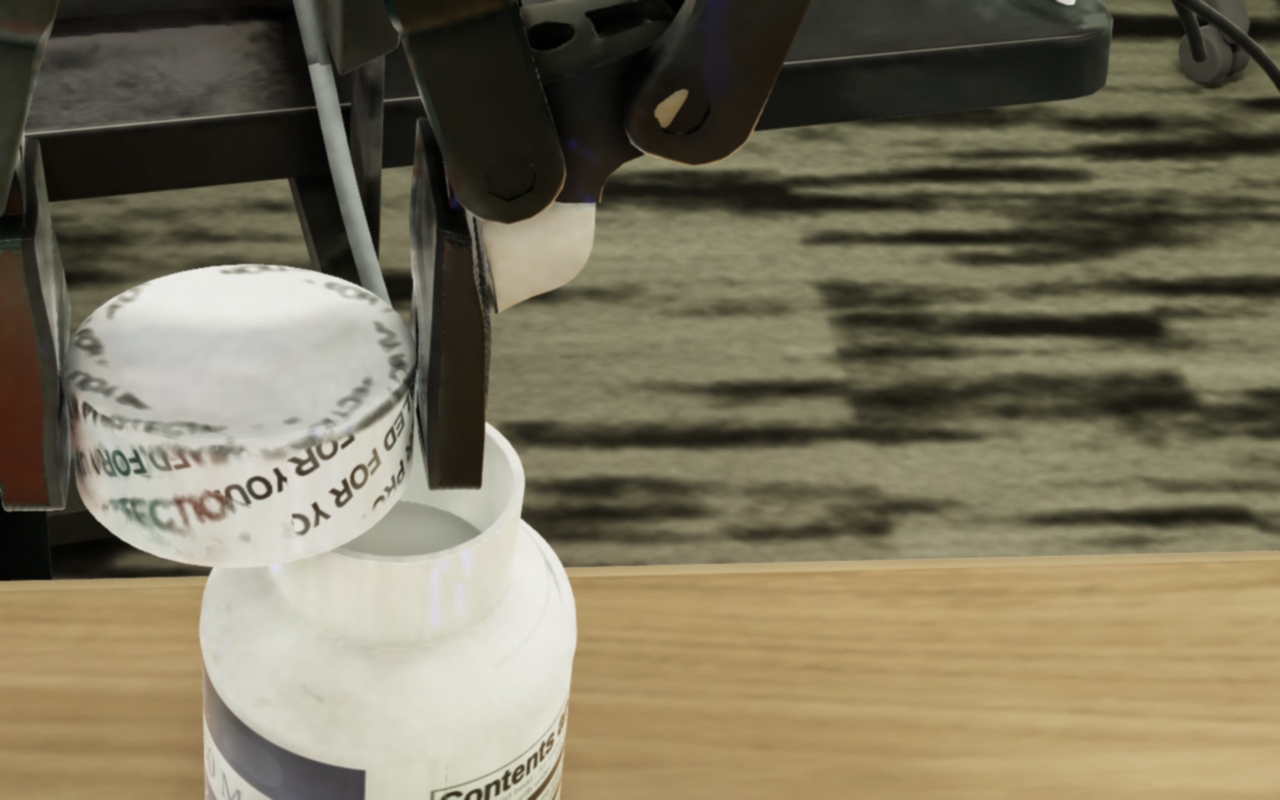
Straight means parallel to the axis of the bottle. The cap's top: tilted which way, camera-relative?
Away from the camera.
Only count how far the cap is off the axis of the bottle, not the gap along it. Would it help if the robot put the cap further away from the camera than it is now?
Yes
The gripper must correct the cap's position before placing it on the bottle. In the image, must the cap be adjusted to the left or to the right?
To the right
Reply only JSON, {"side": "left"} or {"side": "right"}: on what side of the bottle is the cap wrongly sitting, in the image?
{"side": "left"}
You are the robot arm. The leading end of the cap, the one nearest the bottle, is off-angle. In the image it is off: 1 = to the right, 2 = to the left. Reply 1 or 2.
1
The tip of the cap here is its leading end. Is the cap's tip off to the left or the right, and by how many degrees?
The right, 2°
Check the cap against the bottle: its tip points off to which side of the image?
Right
